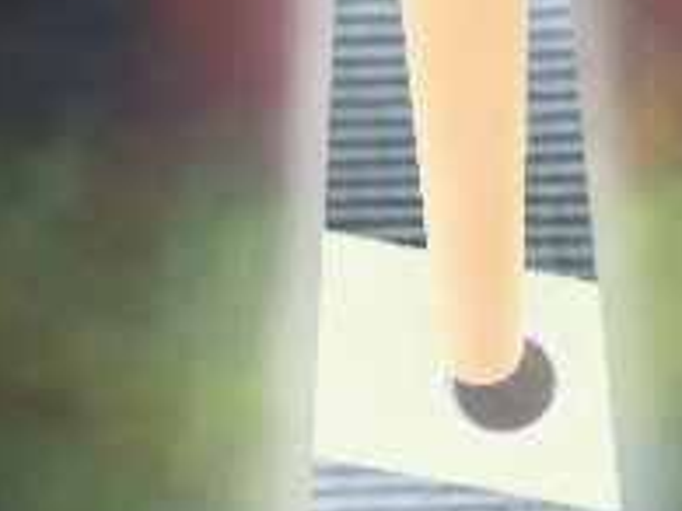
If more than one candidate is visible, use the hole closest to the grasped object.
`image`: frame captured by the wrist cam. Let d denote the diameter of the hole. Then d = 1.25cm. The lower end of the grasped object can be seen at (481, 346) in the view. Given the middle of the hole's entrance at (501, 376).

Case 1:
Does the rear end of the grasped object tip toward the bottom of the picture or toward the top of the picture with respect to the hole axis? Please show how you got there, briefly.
Bottom at (481, 346)
50 mm back along its center line: (472, 177)
If it were straight, that would be at (468, 325)
The difference has a component of 149.0 px toward the top of the picture
At about 12.35 px/mm, that's 149.0 / 12.35 = 12.1 mm
Its rear end leans asin(12.1 / 50) = 14° that way, so its bottom points toward the bottom of the picture
Answer: up

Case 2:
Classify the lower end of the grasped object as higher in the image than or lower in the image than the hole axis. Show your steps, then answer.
Bottom at (481, 346), hole at (501, 376)
Gap along the axis ≈ 24.0 mm
Pushed straight in, it lands at (485, 353)
Its miss has a component of 23.1 px toward the top of the picture
Scale that way ≈ 9.1 px/mm
Offset = 23.1 / 9.1 = 2.5 mm
Answer: higher
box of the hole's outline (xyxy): [444, 319, 558, 433]
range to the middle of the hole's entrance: 27.8 cm
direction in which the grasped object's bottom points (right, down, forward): [-0.10, 0.26, 0.96]
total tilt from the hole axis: 14°
